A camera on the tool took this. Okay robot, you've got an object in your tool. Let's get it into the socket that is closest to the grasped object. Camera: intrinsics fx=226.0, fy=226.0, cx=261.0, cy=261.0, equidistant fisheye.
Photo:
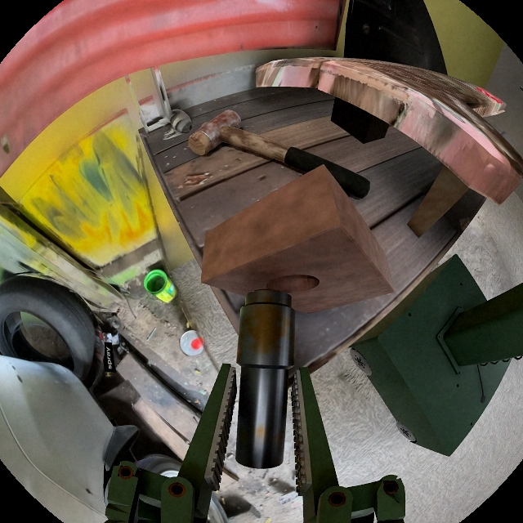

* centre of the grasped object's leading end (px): (268, 294)
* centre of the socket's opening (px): (293, 284)
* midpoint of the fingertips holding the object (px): (264, 383)
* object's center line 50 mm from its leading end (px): (264, 374)
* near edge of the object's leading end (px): (267, 287)
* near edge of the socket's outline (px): (293, 274)
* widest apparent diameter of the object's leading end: 43 px
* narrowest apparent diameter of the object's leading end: 13 px
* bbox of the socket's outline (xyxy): [266, 274, 319, 293]
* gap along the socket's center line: 9 mm
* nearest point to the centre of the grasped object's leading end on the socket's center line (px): (294, 297)
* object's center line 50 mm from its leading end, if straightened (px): (271, 374)
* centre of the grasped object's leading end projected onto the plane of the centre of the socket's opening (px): (268, 280)

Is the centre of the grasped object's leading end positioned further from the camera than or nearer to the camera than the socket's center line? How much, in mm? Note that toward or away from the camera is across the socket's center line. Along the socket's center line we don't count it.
nearer, 11 mm

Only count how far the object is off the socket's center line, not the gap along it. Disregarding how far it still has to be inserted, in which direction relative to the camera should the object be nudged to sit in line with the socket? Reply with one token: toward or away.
away

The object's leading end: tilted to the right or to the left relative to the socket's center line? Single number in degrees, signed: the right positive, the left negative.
5
